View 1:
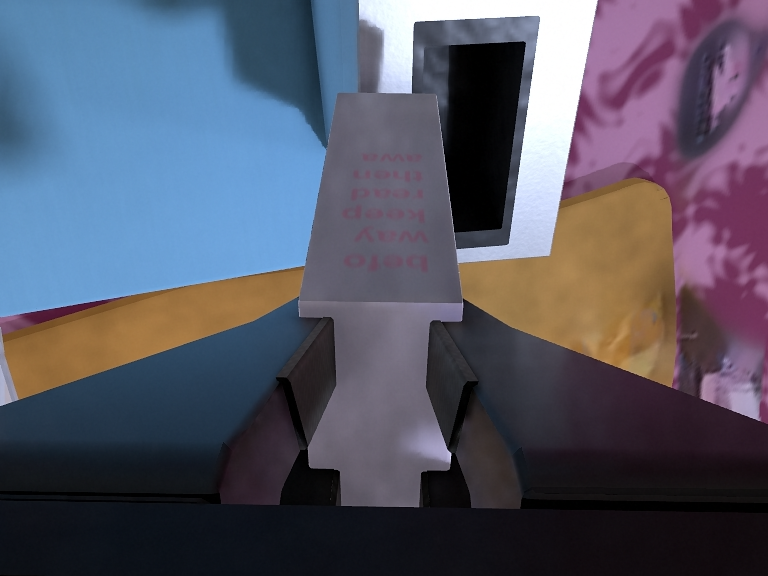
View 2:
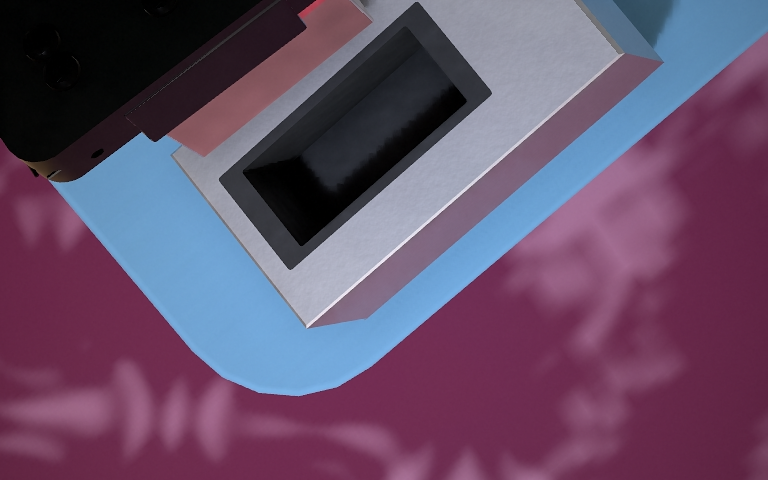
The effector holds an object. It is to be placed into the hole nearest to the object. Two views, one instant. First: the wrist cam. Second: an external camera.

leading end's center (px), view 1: (385, 201)
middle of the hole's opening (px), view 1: (466, 146)
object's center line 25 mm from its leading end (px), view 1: (384, 265)
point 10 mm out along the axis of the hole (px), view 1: (476, 170)
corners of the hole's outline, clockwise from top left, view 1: (424, 46), (526, 41), (501, 229), (416, 235)
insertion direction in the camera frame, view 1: [-0.13, -0.66, 0.74]
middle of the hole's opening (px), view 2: (353, 137)
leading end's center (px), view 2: (264, 56)
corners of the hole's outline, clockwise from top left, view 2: (241, 171), (405, 25), (467, 101), (301, 247)
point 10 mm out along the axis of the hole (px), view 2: (338, 136)
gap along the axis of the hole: 20.1 mm
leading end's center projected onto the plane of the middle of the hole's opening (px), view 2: (294, 60)
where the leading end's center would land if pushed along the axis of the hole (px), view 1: (374, 151)
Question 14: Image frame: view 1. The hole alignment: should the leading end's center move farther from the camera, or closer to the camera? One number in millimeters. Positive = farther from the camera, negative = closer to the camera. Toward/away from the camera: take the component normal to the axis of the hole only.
6.7
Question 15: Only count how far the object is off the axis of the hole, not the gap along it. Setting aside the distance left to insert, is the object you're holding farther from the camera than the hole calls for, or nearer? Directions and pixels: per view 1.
Nearer
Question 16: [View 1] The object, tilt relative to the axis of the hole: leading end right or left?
right
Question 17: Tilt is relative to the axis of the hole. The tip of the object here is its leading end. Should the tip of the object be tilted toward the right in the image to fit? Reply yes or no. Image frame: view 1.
no
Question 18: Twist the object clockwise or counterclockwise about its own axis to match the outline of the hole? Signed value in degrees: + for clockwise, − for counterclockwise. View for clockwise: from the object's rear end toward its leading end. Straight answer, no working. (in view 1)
-1
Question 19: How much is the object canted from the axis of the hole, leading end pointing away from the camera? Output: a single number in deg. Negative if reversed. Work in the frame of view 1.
10
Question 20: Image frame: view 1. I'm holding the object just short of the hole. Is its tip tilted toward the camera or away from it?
Away from the camera.
